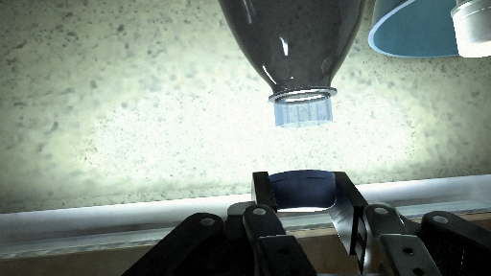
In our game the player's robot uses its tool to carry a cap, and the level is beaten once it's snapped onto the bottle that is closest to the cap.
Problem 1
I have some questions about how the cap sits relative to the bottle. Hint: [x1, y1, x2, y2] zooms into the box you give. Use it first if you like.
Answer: [190, 100, 330, 240]
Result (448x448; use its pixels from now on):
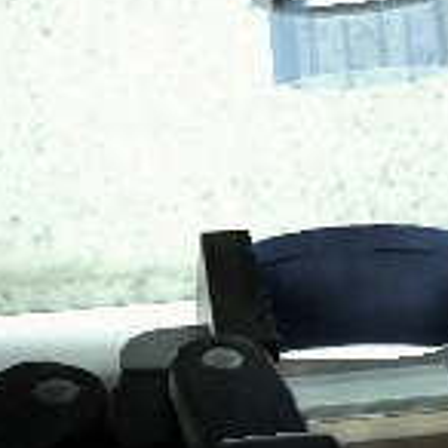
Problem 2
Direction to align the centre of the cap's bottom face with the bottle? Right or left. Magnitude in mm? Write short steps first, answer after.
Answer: Leading end at (350, 246), bottle at (367, 80)
Gap along the axis ≈ 23.9 mm
Pushed straight on, it lands at (337, 84)
Its miss has a component of 30.0 px left
Scale that way ≈ 6.89 px/mm
Offset = 30.0 / 6.89 = 4.4 mm
Answer: 4.4 mm right
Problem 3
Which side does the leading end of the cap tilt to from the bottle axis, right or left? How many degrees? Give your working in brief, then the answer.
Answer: Leading end at (350, 246)
10 mm back along its center line: (356, 315)
If it were straight, that would be at (356, 315)
The difference has a component of 0.1 px left
At about 6.99 px/mm, that's 0.1 / 6.99 = 0.0 mm
Its back end leans asin(0.0 / 10) = 0° that way
Answer: 0°
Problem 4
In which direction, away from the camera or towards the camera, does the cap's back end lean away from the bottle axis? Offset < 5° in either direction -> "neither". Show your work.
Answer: If it were straight, the cap would be seen about 92° from end-on
It's seen about 80° from end-on
Its back end leans 92 - 80 = 12° towards the camera, so its leading end points away from the camera
Answer: Towards
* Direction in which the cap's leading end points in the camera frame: [-0.03, -0.96, 0.29]
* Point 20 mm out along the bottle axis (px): (378, 217)
